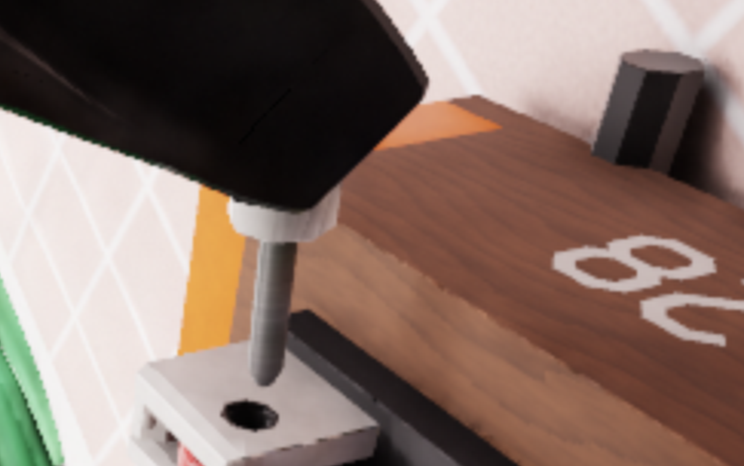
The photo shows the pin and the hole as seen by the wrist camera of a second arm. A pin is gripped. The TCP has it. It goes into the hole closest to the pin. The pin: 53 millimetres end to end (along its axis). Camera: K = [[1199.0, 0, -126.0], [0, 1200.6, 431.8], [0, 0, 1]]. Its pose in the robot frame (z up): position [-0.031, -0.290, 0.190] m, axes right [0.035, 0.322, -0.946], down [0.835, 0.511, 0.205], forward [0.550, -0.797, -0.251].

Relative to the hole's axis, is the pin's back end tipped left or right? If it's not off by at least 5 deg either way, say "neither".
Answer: neither
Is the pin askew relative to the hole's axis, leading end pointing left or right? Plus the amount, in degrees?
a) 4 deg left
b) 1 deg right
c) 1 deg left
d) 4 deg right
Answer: d
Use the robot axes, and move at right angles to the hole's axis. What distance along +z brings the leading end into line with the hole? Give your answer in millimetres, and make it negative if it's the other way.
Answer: 3
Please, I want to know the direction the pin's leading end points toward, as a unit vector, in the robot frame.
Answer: [1.00, -0.01, -0.07]
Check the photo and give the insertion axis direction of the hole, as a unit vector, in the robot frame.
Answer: [1.00, -0.02, 0.00]
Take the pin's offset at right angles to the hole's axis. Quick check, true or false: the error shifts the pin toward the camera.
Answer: False
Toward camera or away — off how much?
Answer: 3 mm away from the camera.
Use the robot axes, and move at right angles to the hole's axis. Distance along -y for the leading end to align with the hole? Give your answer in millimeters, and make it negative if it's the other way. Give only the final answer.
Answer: -2
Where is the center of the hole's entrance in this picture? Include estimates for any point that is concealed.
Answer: (249, 415)
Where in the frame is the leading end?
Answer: (263, 383)
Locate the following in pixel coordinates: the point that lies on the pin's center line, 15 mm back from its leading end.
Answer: (273, 293)
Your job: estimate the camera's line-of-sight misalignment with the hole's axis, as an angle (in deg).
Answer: 57
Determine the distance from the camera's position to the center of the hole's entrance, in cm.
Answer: 18.6 cm
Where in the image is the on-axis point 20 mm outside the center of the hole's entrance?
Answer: (271, 295)
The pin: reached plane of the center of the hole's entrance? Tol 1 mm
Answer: No
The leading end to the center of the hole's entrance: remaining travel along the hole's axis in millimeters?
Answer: 4 mm
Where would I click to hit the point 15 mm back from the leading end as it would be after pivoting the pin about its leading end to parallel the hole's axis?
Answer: (280, 292)
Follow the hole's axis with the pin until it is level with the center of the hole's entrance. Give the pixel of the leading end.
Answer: (259, 405)
